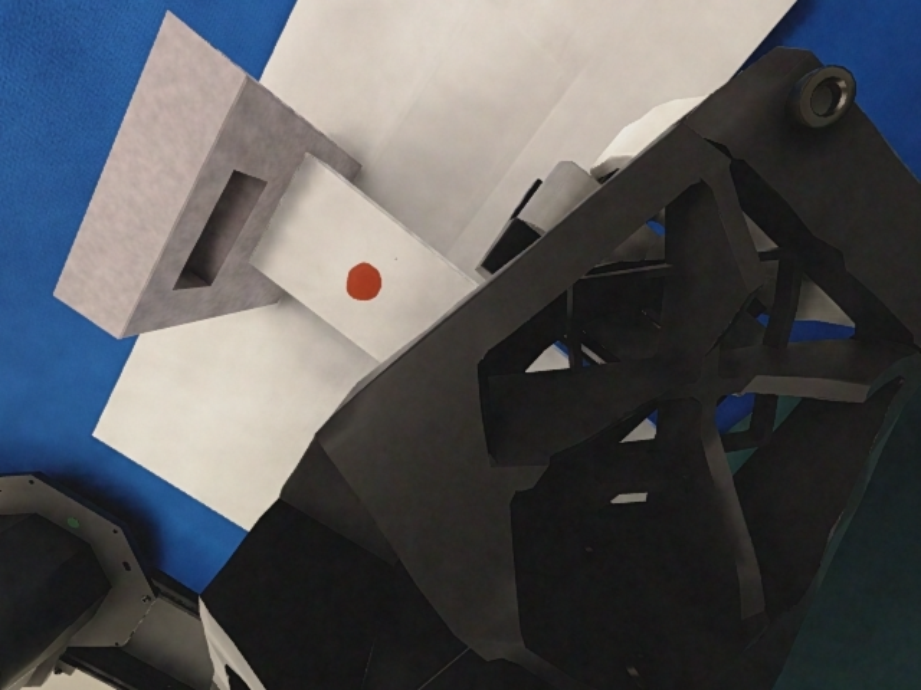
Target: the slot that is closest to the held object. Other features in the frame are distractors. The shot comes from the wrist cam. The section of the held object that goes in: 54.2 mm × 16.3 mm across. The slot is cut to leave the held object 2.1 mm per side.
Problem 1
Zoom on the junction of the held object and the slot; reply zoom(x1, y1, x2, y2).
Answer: zoom(50, 0, 470, 420)
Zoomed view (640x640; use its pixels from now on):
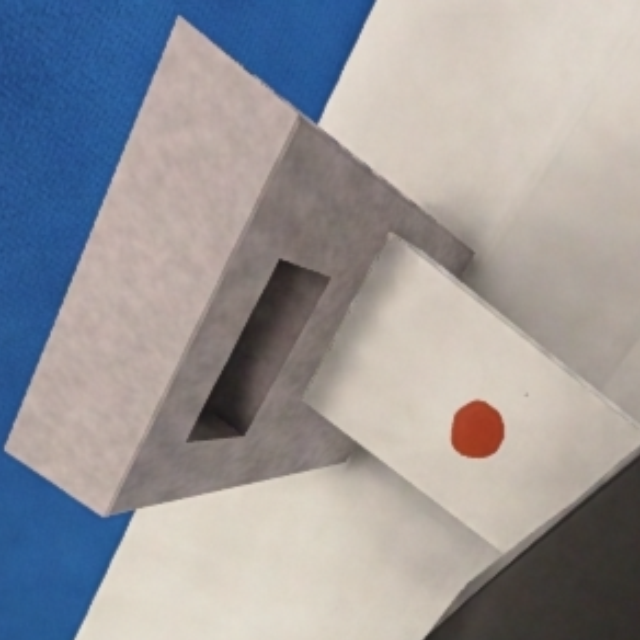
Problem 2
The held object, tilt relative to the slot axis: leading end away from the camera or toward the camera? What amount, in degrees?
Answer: away, 4 deg
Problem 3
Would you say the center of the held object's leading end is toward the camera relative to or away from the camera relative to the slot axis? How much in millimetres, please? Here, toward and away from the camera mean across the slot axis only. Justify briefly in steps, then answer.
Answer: Leading end at (361, 323), slot at (259, 358)
Gap along the axis ≈ 13.4 mm
Pushed straight in, it lands at (322, 293)
Its miss has a component of 3.6 px away from the camera
Scale that way ≈ 2.31 px/mm
Offset = 3.6 / 2.31 = 1.6 mm
Answer: away, 1.6 mm
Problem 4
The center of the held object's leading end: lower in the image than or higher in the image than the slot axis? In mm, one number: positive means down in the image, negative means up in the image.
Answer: -25.6
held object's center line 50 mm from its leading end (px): (497, 429)
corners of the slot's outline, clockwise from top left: (279, 258), (331, 277), (244, 436), (184, 442)
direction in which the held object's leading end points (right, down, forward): [-0.79, -0.61, -0.06]
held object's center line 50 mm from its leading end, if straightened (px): (498, 431)
